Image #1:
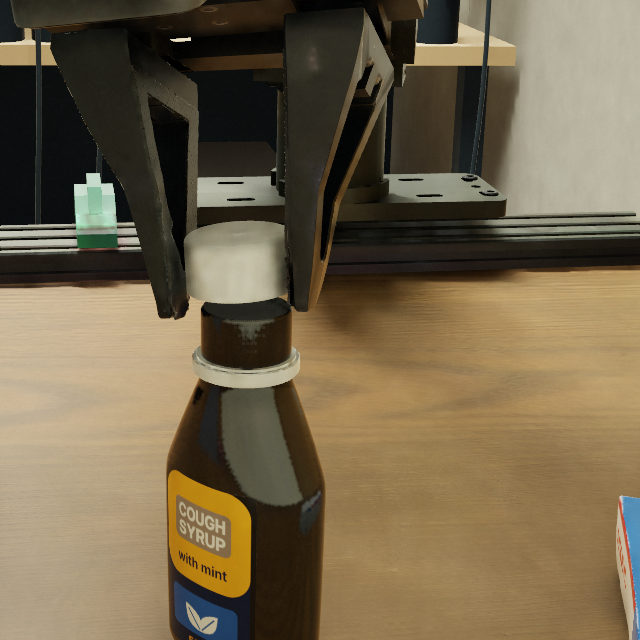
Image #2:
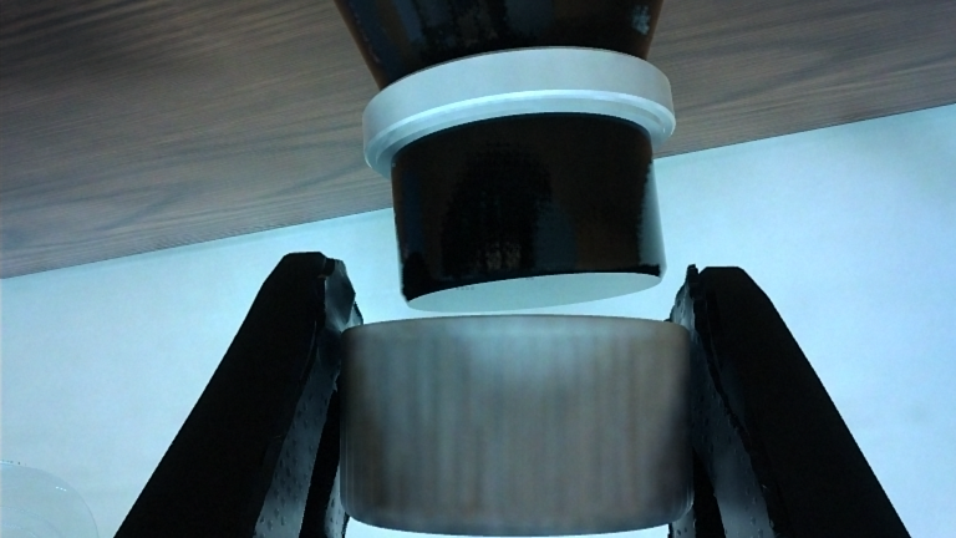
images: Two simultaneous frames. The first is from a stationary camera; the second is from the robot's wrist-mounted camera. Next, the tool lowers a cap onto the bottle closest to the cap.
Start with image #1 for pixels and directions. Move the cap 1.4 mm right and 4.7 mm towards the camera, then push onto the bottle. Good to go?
No. Swing the cap's back end 4 deg right, pivoting on its leading end. Then make that move, and slide it straight on.
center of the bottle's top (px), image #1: [246, 305]
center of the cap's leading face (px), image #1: [241, 287]
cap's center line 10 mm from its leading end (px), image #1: [239, 252]
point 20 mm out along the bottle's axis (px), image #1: [247, 235]
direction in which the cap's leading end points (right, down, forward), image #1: [0.05, 0.95, 0.31]
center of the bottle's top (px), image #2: [533, 294]
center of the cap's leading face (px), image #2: [513, 333]
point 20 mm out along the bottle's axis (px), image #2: [555, 512]
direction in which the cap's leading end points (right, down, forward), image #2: [-0.01, -0.99, 0.17]
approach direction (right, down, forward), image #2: [-0.09, -0.98, 0.16]
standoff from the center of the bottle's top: 3.8 mm
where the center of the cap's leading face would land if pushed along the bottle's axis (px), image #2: [509, 291]
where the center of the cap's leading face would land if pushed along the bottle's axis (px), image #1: [241, 300]
